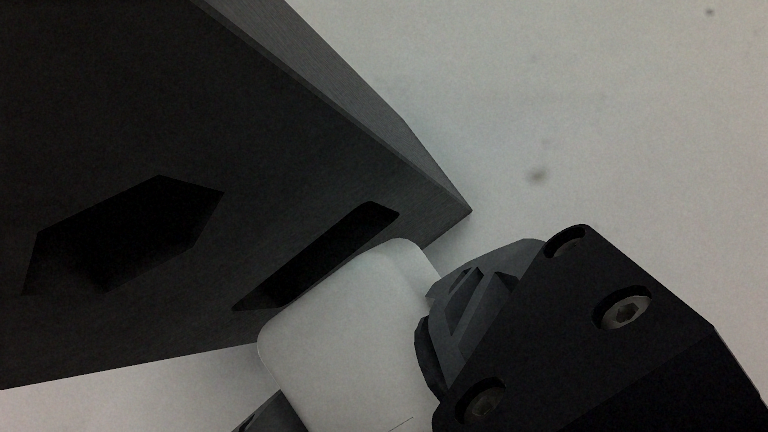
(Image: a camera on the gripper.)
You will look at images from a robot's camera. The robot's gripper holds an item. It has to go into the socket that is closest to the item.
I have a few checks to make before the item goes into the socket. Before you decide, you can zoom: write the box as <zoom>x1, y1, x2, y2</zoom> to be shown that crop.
<zoom>80, 42, 470, 432</zoom>
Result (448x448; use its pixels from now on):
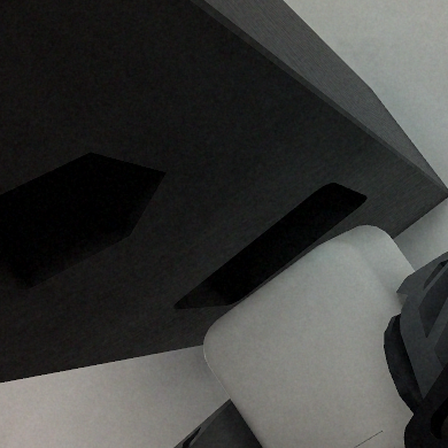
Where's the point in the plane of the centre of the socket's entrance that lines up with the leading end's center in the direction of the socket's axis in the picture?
(272, 252)
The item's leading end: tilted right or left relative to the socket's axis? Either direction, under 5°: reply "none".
none
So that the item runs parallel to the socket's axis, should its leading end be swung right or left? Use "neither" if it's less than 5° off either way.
neither
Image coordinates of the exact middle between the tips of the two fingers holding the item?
(352, 360)
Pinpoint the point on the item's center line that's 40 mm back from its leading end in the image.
(400, 440)
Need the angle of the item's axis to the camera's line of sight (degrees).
87°
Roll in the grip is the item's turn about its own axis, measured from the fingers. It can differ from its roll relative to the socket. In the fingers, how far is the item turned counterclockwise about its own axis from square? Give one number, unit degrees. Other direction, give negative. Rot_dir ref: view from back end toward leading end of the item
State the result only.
7
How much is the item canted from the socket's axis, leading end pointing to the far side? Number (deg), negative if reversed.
-10
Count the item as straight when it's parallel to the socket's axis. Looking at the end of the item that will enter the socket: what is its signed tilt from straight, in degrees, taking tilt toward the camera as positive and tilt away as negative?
10°
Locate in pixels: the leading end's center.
(286, 273)
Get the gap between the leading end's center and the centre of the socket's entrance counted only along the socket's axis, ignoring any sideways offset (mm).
5 mm
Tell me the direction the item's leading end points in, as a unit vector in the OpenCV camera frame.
[-0.57, -0.81, 0.09]
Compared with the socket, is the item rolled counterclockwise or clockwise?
Counterclockwise
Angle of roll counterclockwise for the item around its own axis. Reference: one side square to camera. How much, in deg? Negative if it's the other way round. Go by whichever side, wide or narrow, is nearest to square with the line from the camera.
25
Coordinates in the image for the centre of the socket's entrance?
(276, 250)
